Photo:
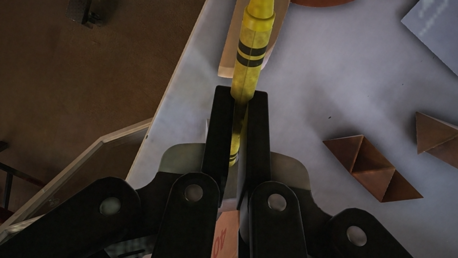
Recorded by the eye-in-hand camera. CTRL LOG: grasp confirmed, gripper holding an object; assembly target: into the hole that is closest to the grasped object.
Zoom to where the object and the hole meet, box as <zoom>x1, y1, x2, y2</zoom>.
<zoom>180, 90, 280, 190</zoom>
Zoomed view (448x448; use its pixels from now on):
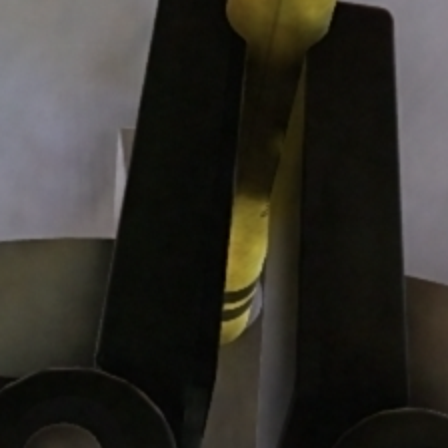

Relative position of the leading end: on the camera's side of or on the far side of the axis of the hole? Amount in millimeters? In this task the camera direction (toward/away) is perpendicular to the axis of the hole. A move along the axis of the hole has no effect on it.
Camera's side, 3.2 mm

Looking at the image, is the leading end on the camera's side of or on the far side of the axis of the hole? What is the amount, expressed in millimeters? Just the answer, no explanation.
Camera's side, 3.2 mm

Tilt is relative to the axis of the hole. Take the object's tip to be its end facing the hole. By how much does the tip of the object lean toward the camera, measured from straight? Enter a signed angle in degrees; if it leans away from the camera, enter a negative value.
4°

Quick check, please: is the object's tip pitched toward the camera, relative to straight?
Yes

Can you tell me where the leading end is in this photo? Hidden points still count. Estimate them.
[211, 314]

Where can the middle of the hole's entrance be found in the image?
[217, 293]

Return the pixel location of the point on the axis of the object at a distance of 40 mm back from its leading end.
[259, 96]

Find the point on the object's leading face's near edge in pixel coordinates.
[203, 345]

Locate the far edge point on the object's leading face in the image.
[219, 283]

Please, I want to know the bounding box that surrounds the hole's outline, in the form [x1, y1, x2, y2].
[172, 253, 262, 336]

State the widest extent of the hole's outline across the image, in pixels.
91 px

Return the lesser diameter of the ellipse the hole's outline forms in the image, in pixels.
82 px

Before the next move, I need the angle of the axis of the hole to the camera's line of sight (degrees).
25 degrees

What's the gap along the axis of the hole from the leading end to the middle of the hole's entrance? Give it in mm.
1.1 mm

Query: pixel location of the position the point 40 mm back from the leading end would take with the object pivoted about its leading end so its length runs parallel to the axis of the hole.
[258, 125]

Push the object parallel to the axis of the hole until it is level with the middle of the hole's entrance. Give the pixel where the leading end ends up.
[210, 318]

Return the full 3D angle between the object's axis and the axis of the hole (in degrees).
4 degrees
